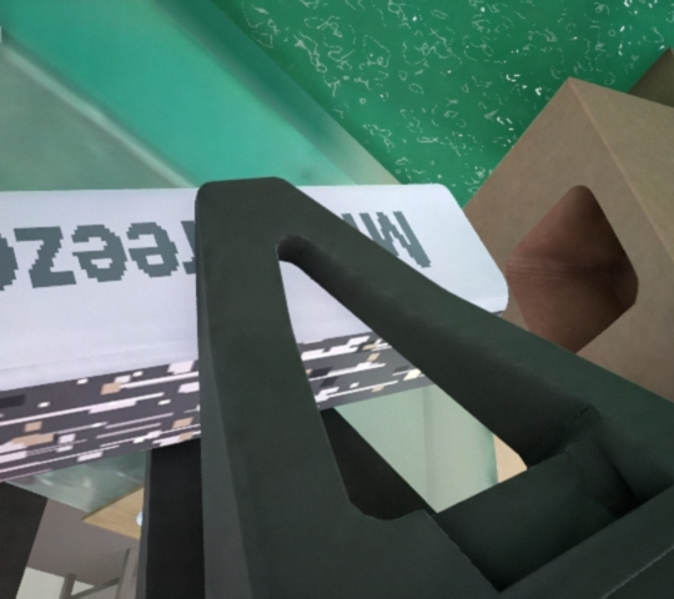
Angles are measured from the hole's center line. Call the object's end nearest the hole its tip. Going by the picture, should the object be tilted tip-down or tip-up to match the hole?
tip-down
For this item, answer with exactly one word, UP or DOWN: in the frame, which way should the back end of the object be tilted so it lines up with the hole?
UP
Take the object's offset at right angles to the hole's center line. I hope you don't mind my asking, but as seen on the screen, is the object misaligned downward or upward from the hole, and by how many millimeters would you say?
Downward, 3.9 mm
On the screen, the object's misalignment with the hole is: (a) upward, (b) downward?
(b) downward
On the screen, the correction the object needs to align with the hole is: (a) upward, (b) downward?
(a) upward
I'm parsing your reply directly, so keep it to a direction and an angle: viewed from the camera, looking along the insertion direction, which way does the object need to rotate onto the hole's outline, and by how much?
clockwise 3°
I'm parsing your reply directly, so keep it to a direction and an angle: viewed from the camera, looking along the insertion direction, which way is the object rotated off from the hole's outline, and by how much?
counterclockwise 3°
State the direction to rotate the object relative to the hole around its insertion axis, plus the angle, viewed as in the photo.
clockwise, 3°
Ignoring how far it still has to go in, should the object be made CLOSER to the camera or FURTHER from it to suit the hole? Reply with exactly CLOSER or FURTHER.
FURTHER
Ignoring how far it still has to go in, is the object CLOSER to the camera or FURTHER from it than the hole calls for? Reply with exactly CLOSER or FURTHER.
CLOSER
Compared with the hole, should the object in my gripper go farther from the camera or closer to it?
It should go farther from the camera.
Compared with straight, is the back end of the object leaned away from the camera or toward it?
Toward the camera
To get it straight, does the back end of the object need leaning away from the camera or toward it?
Away from the camera
